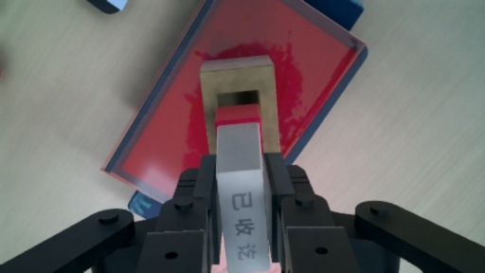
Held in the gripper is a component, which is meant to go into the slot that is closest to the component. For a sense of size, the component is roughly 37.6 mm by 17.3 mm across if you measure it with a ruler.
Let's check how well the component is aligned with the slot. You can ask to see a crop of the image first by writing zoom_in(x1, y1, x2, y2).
zoom_in(120, 33, 360, 273)
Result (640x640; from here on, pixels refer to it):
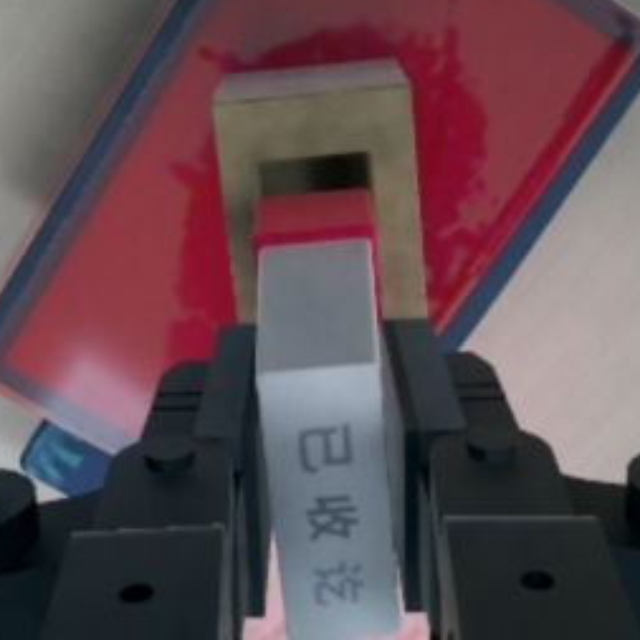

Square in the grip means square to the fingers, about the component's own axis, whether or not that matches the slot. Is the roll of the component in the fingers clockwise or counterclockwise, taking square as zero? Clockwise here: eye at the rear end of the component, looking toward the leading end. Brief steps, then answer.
Across its leading end, its midline runs from (269, 309) to (376, 299)
Square in the fingers, that would run from (269, 305) to (377, 302)
So it's rolled about 4° counterclockwise
So: Counterclockwise

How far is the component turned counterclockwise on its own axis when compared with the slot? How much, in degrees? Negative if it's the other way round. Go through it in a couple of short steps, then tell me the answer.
Across its leading end, its midline runs from (269, 309) to (376, 299)
Matched to the slot, that would run from (270, 309) to (376, 299)
So it's rolled about 0°
So: 0

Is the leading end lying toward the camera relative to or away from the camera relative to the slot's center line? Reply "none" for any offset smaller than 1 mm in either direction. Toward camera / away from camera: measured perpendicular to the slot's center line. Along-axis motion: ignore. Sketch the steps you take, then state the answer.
Leading end at (323, 304), slot at (321, 276)
Gap along the axis ≈ 1.7 mm
Pushed straight in, it lands at (323, 300)
Its miss has a component of 24.4 px away from the camera
Scale that way ≈ 5.87 px/mm
Offset = 24.4 / 5.87 = 4.2 mm
So: Away

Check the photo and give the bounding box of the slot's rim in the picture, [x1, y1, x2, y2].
[248, 150, 390, 394]

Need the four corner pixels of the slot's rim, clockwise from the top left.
(248, 162), (370, 150), (390, 383), (275, 394)

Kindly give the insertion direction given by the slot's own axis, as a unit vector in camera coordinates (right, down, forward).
[-0.02, -0.30, 0.95]

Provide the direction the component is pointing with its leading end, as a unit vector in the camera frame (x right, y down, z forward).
[-0.02, -0.33, 0.95]

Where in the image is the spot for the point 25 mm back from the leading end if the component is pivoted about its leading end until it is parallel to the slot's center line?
(326, 361)

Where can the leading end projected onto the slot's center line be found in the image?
(321, 279)
